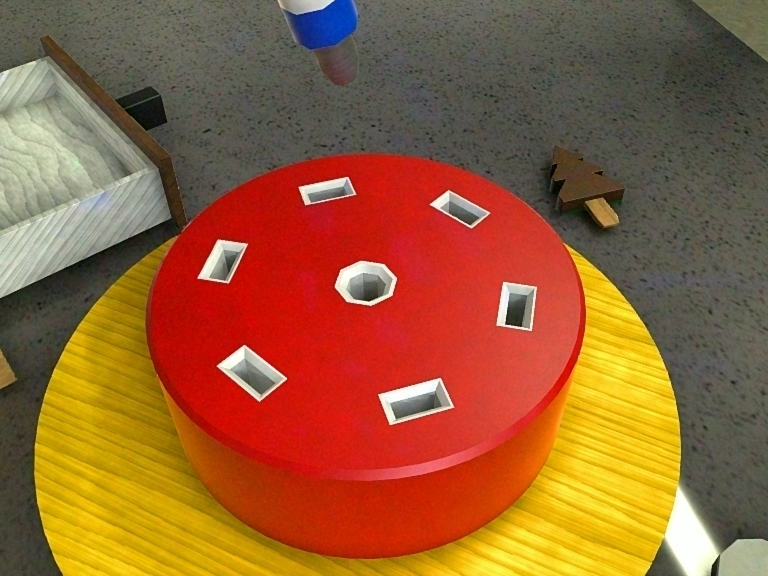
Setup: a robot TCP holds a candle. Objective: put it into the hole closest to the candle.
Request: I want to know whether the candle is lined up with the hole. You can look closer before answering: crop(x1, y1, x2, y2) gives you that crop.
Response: crop(110, 0, 580, 470)
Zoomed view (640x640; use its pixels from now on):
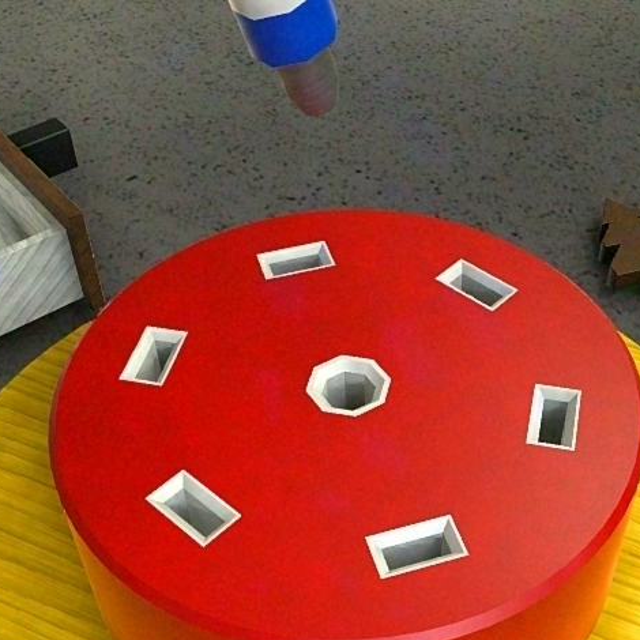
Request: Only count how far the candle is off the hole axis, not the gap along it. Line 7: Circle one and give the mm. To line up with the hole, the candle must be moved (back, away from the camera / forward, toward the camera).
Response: Forward, toward the camera, 8 mm
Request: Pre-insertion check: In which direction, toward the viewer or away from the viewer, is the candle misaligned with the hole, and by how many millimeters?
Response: Away from the viewer, 8 mm
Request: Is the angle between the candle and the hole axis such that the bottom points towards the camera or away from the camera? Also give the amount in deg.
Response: 5° away
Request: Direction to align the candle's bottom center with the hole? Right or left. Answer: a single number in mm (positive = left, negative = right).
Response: -3
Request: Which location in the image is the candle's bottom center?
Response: [320, 104]
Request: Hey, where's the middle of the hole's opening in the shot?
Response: [348, 384]
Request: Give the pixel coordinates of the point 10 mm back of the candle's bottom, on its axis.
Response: [298, 47]
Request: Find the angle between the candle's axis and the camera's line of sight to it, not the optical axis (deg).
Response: 56
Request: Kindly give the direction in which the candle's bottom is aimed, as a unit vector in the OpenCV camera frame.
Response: [0.27, 0.59, 0.76]
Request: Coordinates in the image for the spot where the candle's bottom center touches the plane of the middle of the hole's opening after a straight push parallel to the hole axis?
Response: [332, 353]
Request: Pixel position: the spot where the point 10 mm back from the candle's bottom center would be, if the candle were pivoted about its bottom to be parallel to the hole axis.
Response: [317, 41]
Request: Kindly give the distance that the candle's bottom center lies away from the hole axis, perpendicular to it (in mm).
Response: 8
